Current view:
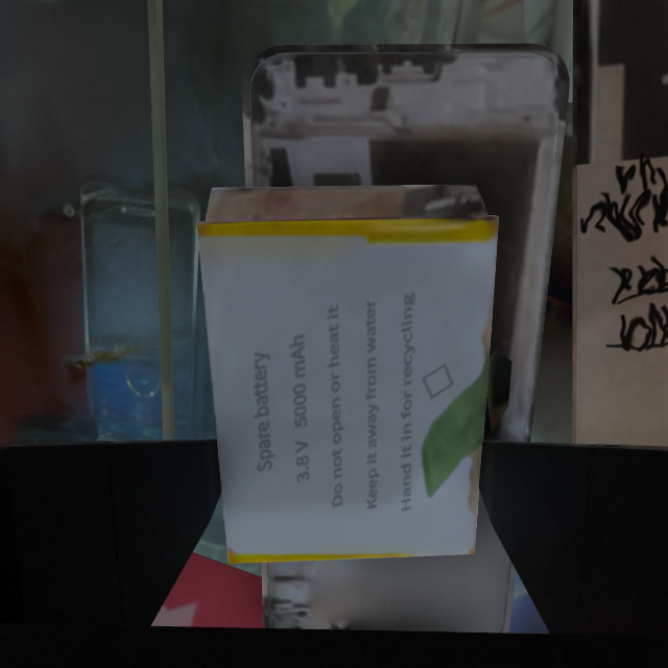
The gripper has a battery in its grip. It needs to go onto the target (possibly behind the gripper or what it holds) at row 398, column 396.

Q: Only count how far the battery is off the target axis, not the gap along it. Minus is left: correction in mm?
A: 10.0 mm
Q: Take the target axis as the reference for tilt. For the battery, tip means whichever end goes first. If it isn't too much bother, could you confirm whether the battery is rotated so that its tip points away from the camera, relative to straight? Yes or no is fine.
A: No
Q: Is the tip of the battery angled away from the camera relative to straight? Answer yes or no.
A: no
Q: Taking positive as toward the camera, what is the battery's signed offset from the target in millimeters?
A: +6.5 mm
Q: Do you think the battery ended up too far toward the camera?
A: Yes
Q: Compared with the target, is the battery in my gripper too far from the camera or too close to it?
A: It's too close to the camera.
